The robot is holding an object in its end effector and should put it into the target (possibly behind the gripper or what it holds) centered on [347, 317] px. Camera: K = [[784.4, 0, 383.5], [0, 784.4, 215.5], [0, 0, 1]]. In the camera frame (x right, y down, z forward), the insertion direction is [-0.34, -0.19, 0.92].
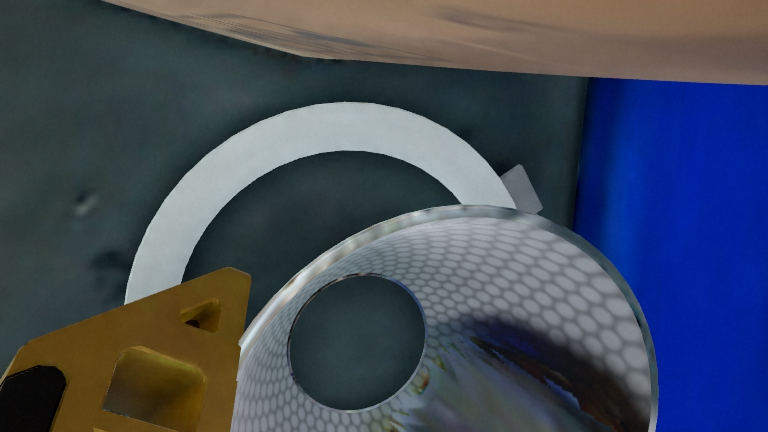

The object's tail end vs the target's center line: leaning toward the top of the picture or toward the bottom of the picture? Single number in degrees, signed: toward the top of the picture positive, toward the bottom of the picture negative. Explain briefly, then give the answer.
Leading end at [359, 344]
30 mm back along its center line: [414, 407]
If it were straight, that would be at [415, 404]
The difference has a component of 2.7 px toward the bottom of the picture
At about 5.5 px/mm, that's 2.7 / 5.5 = 0.5 mm
Its tail end leans asin(0.5 / 30) = 1° that way, so its leading end points toward the top of the picture
=> -1

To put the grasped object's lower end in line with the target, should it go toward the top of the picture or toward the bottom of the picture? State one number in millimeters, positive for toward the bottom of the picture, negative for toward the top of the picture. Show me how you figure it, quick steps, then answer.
Leading end at [359, 344], target at [347, 317]
Gap along the axis ≈ 6.1 mm
Pushed straight in, it lands at [350, 334]
Its miss has a component of 16.4 px toward the bottom of the picture
Scale that way ≈ 4.51 px/mm
Offset = 16.4 / 4.51 = 3.6 mm
=> -3.6
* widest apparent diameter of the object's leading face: 164 px
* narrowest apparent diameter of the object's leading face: 143 px
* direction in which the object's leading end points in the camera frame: [-0.34, -0.21, 0.92]
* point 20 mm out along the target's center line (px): [380, 351]
